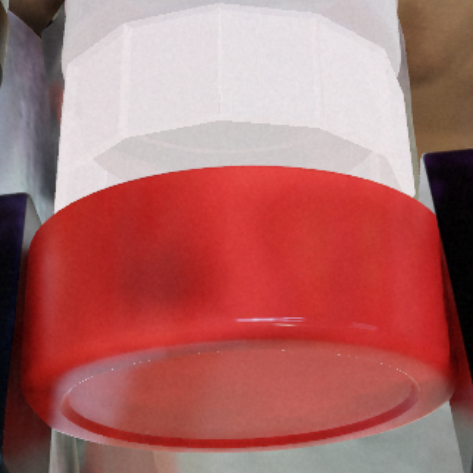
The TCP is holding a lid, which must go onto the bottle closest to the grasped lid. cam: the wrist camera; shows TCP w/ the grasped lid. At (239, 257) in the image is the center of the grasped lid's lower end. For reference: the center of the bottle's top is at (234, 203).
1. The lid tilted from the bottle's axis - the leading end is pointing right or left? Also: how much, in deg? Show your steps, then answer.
Leading end at (239, 257)
10 mm back along its center line: (241, 331)
If it were straight, that would be at (241, 331)
The difference has a component of 0.1 px right
At about 7.84 px/mm, that's 0.1 / 7.84 = 0.0 mm
Its tail end leans asin(0.0 / 10) = 0° that way
So: 0°

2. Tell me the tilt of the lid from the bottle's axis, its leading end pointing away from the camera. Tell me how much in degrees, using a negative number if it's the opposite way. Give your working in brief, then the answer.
Leading end at (239, 257)
10 mm back along its center line: (241, 331)
If it were straight, that would be at (241, 331)
The difference has a component of 0.1 px toward the camera
At about 2.52 px/mm, that's 0.1 / 2.52 = 0.0 mm
Its tail end leans asin(0.0 / 10) = 0° that way
So: 0

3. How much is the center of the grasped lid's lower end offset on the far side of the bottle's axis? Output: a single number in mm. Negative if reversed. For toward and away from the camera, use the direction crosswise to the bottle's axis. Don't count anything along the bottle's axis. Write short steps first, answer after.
Leading end at (239, 257), bottle at (234, 203)
Gap along the axis ≈ 6.9 mm
Pushed straight on, it lands at (238, 209)
Its miss has a component of 6.1 px away from the camera
Scale that way ≈ 3.12 px/mm
Offset = 6.1 / 3.12 = 2.0 mm
So: 2.0

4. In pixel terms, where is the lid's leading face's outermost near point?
(237, 162)

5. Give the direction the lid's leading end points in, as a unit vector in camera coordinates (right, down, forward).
[-0.04, -0.85, 0.53]

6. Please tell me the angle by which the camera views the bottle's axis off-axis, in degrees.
65°

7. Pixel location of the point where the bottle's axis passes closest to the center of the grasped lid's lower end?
(235, 252)
